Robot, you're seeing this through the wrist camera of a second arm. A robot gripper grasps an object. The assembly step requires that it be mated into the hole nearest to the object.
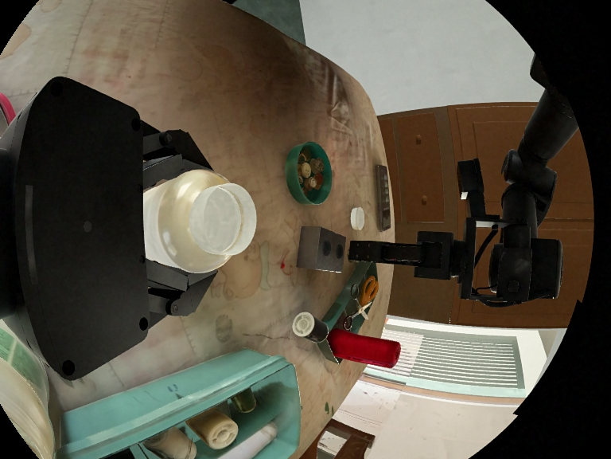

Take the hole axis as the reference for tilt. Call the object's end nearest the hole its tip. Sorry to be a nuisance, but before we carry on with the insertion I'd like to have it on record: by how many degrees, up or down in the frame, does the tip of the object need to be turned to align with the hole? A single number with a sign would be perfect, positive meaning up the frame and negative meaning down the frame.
+8.6°

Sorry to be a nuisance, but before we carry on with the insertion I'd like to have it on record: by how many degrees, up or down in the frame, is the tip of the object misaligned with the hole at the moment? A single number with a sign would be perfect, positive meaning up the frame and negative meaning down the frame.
-8.6°

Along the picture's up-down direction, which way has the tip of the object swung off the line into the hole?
Downward

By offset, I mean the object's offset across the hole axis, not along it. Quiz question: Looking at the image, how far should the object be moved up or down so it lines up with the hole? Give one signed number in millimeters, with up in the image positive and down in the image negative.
+5.3 mm

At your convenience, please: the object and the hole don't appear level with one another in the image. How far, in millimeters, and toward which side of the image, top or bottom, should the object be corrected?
Toward the top, 5.3 mm
